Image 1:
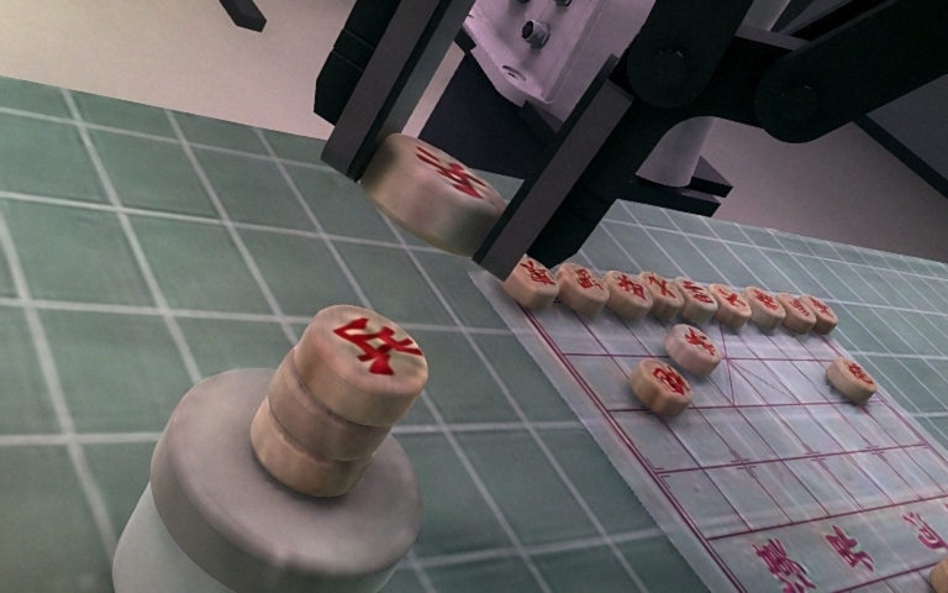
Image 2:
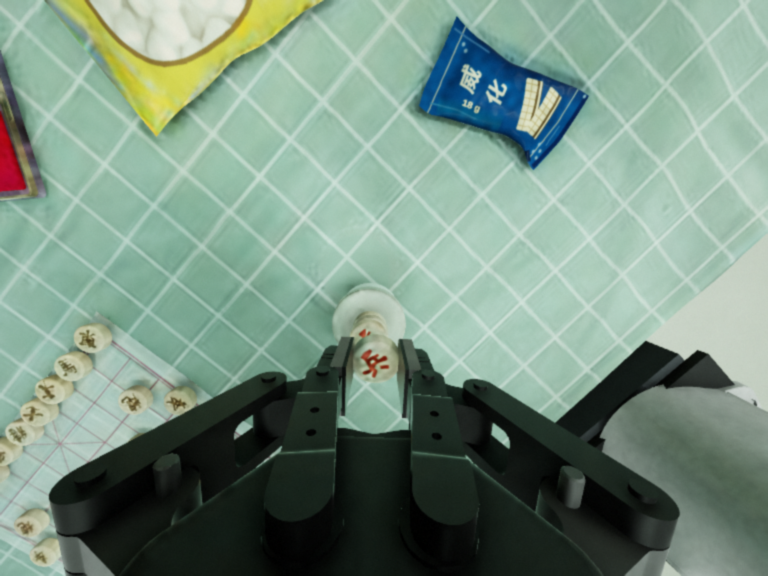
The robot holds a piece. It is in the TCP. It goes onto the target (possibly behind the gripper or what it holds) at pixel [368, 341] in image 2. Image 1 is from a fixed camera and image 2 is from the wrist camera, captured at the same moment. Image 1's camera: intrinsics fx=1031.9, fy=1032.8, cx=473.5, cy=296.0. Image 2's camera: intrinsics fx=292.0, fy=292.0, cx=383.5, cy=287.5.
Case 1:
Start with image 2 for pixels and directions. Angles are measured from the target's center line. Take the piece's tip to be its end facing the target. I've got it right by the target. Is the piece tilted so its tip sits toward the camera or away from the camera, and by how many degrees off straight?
Tip toward the camera, 9.5°
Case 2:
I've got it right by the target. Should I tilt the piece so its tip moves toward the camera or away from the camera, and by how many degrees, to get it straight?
Tip away from the camera, 9.5°
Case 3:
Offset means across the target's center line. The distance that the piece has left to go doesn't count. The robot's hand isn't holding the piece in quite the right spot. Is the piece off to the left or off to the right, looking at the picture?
It's off to the right.
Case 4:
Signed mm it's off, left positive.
-5 mm
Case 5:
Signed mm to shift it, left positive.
5 mm
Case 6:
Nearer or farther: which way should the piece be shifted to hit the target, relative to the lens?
Farther
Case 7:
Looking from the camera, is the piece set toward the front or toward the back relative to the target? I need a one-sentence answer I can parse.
It is set toward the front.
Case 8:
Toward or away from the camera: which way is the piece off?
Toward the camera
